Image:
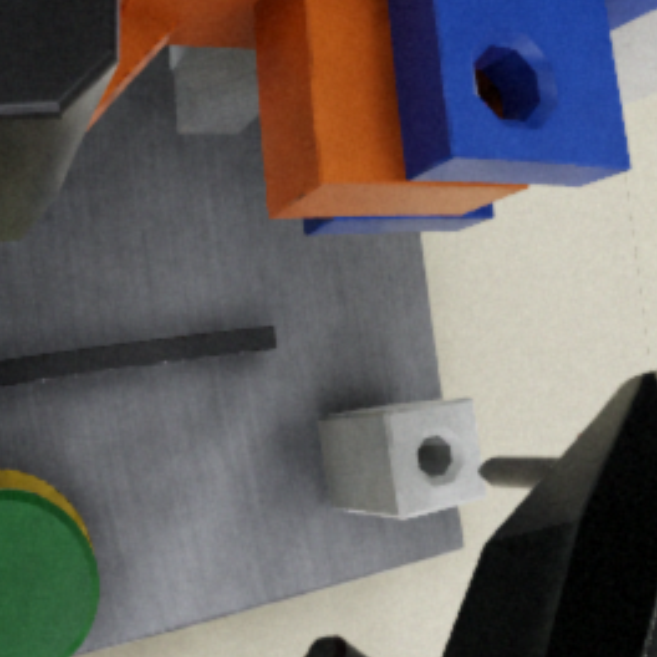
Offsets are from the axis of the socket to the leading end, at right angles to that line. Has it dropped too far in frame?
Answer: Yes
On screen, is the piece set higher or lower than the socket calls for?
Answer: lower
